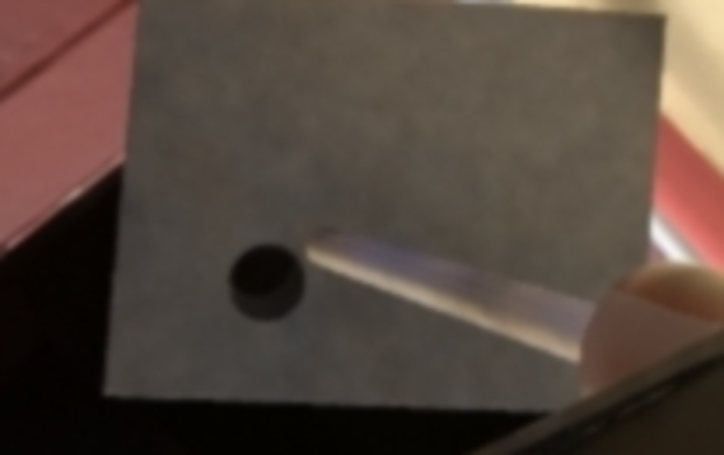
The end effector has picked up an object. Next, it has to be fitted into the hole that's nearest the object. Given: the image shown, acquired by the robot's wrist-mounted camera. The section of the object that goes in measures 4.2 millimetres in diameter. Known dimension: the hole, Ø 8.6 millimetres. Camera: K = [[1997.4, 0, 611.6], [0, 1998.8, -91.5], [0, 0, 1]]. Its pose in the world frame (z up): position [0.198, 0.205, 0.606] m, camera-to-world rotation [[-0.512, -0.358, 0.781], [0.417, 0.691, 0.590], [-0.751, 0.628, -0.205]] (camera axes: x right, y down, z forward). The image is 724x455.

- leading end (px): (324, 245)
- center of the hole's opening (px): (266, 282)
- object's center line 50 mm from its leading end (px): (518, 311)
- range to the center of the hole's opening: 23.2 cm
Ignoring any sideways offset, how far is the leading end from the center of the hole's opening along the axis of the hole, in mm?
Hard to tell from nearly end-on: roughly 0 to 21 mm. A look from the side would settle it.
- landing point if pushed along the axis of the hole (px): (313, 231)
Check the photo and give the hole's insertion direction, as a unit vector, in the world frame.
[0.86, 0.52, 0.00]
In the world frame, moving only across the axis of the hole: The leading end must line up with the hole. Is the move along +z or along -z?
+z
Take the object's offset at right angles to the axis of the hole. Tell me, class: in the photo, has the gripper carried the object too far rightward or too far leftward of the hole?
It has carried it too far rightward.
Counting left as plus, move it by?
5 mm
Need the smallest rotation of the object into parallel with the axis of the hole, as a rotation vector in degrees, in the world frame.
[-6, 9, 9]
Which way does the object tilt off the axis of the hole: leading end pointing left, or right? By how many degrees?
left, 14 degrees
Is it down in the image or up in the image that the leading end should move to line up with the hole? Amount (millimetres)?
down, 6 mm
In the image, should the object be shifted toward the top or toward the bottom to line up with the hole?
Toward the bottom
